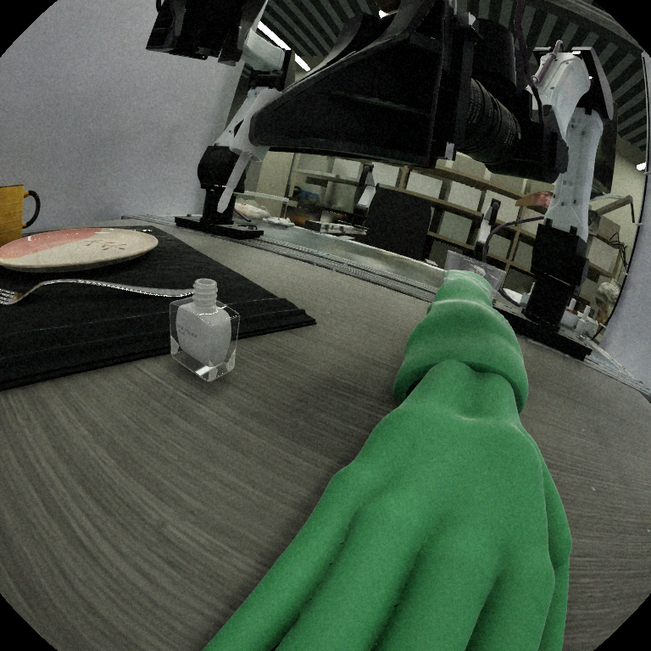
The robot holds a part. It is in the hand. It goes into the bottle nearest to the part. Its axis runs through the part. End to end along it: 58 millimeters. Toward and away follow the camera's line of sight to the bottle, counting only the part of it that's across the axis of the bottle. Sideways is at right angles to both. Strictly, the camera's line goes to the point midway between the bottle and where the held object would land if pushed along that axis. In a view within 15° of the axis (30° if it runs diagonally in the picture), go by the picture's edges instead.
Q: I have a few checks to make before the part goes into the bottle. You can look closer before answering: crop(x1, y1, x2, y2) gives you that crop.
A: crop(130, 170, 310, 350)
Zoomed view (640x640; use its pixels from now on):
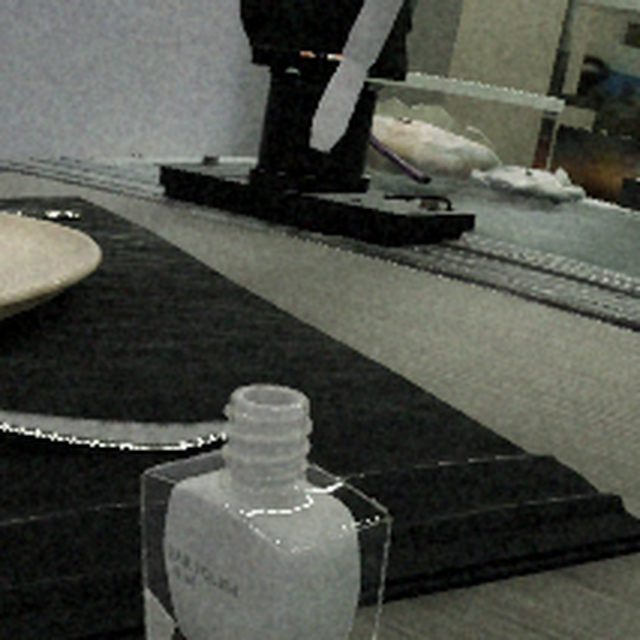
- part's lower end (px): [318, 149]
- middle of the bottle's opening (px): [270, 395]
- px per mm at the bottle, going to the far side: 2.3
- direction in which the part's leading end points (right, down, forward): [-0.42, 0.87, 0.25]
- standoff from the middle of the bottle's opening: 32.1 mm
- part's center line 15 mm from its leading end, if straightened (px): [340, 27]
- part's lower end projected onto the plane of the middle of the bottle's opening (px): [286, 400]
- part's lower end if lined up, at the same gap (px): [301, 146]

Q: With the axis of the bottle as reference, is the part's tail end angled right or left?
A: right

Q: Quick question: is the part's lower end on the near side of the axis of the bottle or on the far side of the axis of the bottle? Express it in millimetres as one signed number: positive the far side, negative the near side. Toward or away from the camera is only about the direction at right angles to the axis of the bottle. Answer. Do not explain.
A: -1.5
